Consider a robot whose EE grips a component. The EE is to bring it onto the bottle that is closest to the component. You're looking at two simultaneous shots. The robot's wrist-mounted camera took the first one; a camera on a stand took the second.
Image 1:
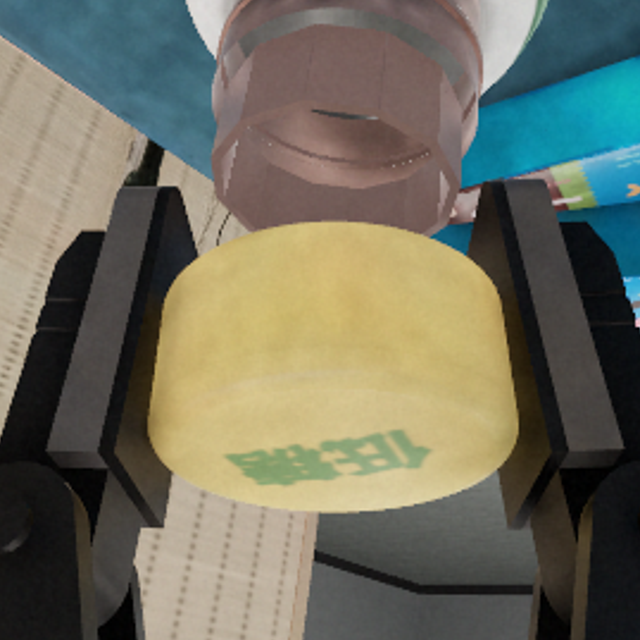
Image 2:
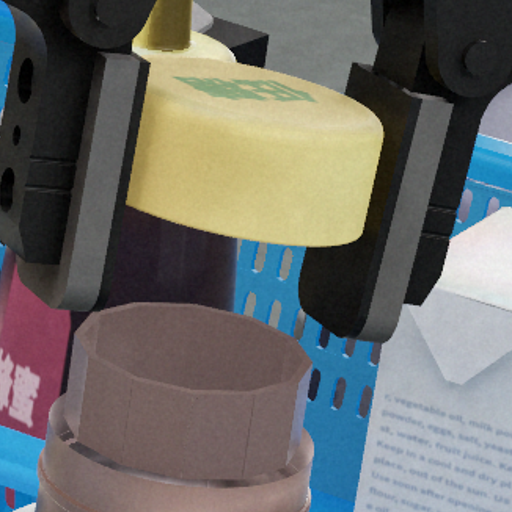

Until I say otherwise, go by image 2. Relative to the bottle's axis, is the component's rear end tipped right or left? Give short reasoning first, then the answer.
Leading end at [224, 202]
10 mm back along its center line: [239, 136]
If it were straight, that would be at [234, 137]
The difference has a component of 5.3 px right
At about 6.99 px/mm, that's 5.3 / 6.99 = 0.8 mm
Its rear end leans asin(0.8 / 10) = 5° that way, so its leading end points left
Answer: Right
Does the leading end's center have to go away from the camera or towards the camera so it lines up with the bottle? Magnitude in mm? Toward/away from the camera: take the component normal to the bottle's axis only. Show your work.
Image 2: leading end at [224, 202], bottle at [193, 347]
Image 1: leading end at [331, 327], bottle at [332, 192]
Let g be the gap along the axis, d the offset away from image 2's camera, and s the offset to the right in image 2
s ≈ 1.3 mm
In image 2 it looks 21.3 mm out along the axis: 0.93 g + 0.37 d = 21.3
In image 1 it looks 16.1 mm out along the axis: 0.79 g - 0.58 d + 0.18 s = 16.1
Solving: g = 21.9 mm, d = 2.5 mm
Answer: 2.5 mm towards
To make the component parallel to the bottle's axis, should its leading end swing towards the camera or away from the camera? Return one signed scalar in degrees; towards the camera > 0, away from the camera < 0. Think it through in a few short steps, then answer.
If it were straight, the component would be seen about 70° from end-on
It's seen about 77° from end-on
Its rear end leans 77 - 70 = 7° away from the camera, so its leading end points towards the camera
Answer: -7
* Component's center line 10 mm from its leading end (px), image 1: [331, 402]
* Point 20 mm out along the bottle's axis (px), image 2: [212, 219]
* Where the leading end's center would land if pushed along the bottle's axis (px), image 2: [203, 342]
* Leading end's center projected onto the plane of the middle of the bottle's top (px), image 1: [348, 185]
